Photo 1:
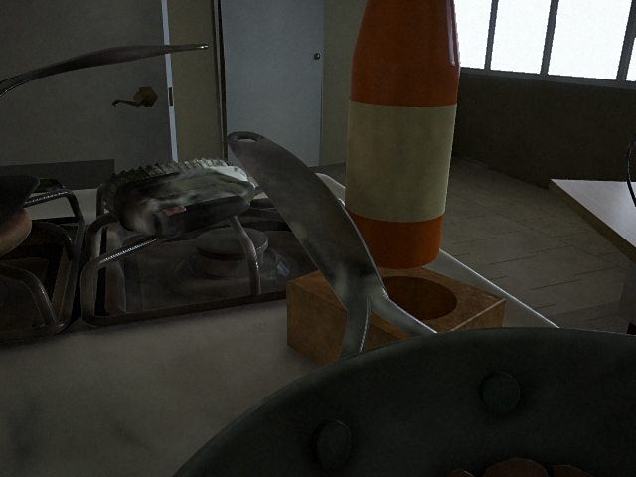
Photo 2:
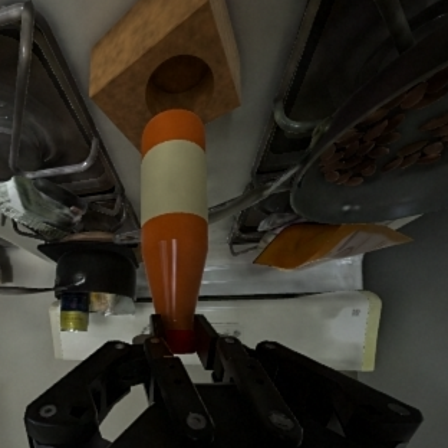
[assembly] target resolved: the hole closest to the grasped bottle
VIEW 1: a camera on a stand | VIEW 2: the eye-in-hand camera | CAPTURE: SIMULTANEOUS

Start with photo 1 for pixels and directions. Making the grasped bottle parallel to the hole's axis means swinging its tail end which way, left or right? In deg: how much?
1° left

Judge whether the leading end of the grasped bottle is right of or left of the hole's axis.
Left

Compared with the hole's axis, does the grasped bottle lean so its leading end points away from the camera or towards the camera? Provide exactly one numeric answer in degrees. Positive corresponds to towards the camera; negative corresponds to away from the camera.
0
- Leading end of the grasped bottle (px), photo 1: [390, 252]
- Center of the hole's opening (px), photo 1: [407, 296]
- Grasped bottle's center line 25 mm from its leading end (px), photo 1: [394, 205]
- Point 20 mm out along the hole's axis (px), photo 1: [410, 261]
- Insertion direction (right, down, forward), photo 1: [-0.01, 0.93, 0.36]
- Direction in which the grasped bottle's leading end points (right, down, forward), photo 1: [-0.02, 0.93, 0.36]
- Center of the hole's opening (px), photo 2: [178, 94]
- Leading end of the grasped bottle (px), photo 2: [172, 136]
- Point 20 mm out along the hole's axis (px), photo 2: [178, 119]
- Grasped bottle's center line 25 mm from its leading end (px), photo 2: [173, 166]
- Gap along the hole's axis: 24 mm
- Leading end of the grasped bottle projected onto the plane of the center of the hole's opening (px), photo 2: [172, 107]
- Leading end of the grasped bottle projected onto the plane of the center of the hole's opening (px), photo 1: [387, 294]

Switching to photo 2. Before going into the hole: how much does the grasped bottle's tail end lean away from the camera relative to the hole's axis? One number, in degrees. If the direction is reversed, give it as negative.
-1

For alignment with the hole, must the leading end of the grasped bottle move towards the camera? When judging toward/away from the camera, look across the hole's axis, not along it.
Yes

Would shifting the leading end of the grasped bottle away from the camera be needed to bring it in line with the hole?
No
